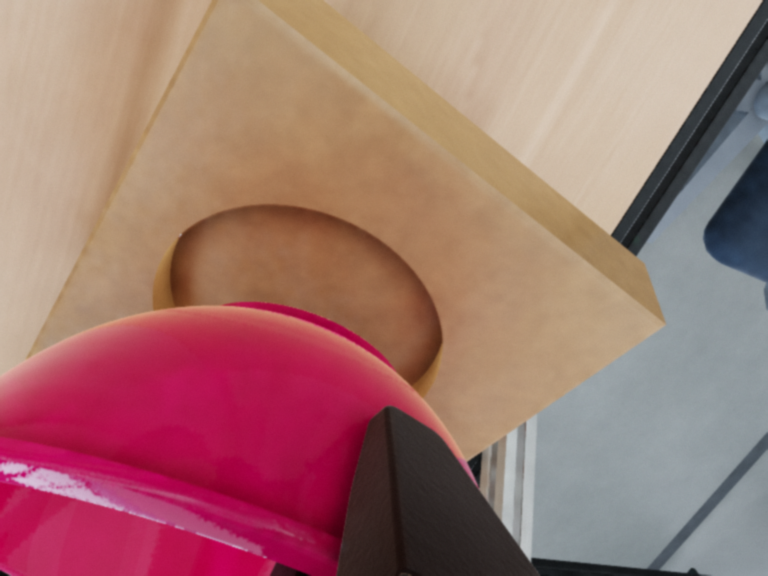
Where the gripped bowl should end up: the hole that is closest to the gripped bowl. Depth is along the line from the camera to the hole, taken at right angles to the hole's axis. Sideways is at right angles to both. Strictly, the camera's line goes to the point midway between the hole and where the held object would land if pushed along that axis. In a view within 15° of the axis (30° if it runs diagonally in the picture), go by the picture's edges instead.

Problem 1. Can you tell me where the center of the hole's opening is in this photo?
(295, 336)

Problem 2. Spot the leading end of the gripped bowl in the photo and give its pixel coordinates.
(296, 371)

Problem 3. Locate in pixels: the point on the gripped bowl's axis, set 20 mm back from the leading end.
(265, 450)

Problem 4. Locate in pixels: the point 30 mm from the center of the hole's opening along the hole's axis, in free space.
(256, 429)

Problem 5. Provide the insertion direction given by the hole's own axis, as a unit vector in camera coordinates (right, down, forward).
[0.15, -0.57, 0.81]

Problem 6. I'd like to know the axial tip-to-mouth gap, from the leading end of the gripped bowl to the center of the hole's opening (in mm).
10.8

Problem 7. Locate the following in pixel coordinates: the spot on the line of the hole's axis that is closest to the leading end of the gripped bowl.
(282, 366)

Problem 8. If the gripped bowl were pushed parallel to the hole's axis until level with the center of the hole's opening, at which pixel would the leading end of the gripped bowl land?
(308, 341)

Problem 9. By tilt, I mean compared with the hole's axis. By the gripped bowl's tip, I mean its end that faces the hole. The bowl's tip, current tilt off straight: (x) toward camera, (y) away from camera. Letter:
x

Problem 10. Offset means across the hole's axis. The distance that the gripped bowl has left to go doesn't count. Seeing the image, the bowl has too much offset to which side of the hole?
The right

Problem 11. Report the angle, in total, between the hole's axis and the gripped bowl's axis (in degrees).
16.0
